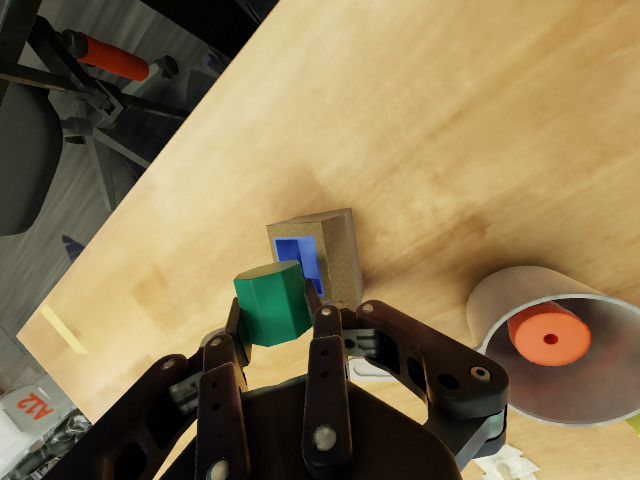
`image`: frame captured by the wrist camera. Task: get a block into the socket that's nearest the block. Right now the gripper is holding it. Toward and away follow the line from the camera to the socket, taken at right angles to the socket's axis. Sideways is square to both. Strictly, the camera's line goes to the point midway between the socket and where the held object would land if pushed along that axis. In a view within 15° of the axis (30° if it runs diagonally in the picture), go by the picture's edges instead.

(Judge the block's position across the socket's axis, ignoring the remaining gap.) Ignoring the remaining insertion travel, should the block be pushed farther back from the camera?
Yes.

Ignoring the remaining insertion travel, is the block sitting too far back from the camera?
No.

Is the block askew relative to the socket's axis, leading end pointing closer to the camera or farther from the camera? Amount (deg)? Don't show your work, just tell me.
Farther, 6 degrees

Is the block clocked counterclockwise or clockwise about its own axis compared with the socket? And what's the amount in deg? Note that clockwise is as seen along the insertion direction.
Counterclockwise, 5 degrees

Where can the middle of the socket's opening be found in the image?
(297, 265)

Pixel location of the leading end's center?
(295, 287)

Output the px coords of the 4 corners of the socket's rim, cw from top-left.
(274, 239), (312, 239), (322, 294), (284, 287)

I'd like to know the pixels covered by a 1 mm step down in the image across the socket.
1.4

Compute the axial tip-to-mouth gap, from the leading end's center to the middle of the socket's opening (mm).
15.9 mm

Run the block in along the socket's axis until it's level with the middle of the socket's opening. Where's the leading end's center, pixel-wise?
(312, 279)
